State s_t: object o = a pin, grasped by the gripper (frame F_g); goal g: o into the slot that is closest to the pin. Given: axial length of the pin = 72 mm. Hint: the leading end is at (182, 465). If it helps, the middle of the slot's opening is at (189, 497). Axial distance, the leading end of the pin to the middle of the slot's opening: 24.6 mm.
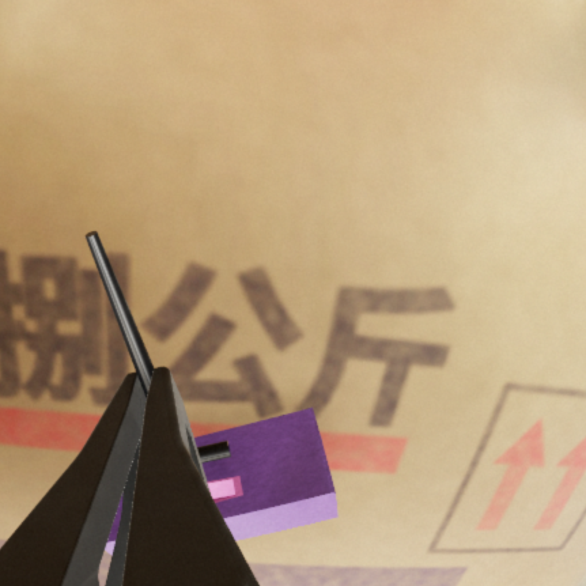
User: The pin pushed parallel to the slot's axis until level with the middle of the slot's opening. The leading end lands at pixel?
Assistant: (204, 498)
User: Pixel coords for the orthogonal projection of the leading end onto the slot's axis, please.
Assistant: (166, 463)
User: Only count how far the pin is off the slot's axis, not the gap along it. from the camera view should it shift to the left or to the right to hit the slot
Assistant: to the left
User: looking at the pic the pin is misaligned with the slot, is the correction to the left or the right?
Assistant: to the left
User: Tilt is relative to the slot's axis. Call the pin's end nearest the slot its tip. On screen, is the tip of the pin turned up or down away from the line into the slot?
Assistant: down
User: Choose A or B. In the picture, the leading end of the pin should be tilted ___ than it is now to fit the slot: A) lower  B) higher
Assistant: B
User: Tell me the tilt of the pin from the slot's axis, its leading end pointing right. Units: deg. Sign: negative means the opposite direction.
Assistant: -1
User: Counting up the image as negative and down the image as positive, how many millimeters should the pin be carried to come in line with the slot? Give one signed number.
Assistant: -1 mm
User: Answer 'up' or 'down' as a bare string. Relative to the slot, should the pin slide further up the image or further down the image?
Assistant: up
